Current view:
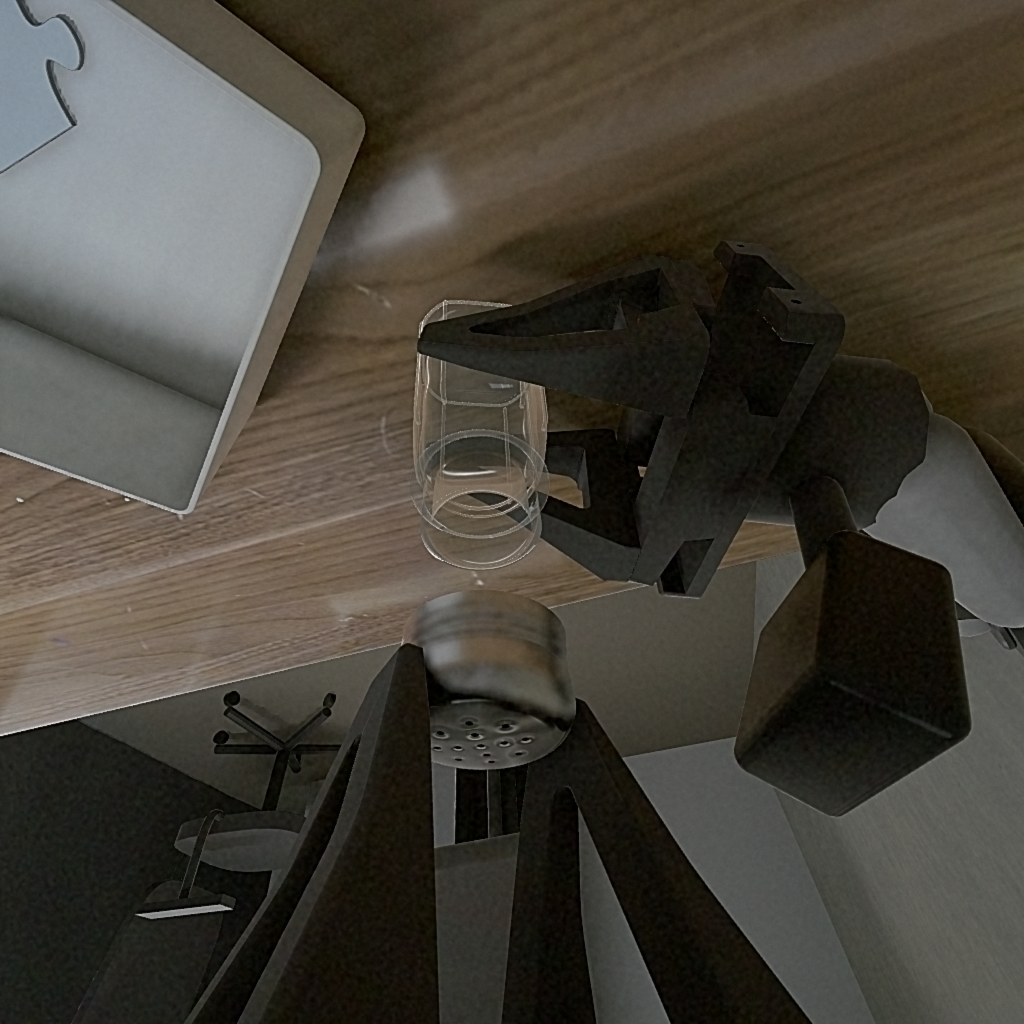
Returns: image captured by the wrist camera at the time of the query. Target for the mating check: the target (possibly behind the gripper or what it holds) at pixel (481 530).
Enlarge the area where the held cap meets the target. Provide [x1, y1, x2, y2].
[360, 430, 820, 890]
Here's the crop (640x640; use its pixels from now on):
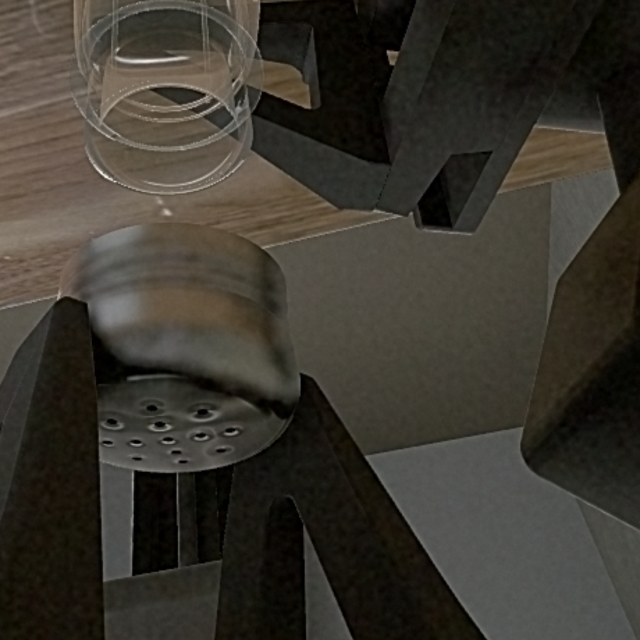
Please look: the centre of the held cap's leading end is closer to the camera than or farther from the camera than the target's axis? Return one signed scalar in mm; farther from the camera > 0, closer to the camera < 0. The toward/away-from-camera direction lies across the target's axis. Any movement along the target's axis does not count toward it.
1.8
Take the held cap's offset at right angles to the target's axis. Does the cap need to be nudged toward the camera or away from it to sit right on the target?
Toward it
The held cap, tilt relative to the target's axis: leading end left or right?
right
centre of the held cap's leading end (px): (173, 292)
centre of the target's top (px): (168, 140)
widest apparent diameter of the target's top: 169 px
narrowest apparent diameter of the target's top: 120 px
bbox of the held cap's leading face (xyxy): [59, 221, 285, 350]
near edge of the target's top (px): (167, 74)
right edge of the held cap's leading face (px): (285, 293)
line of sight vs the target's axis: 45°
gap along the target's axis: 30.1 mm
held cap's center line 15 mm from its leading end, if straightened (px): (175, 390)
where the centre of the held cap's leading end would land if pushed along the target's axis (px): (169, 147)
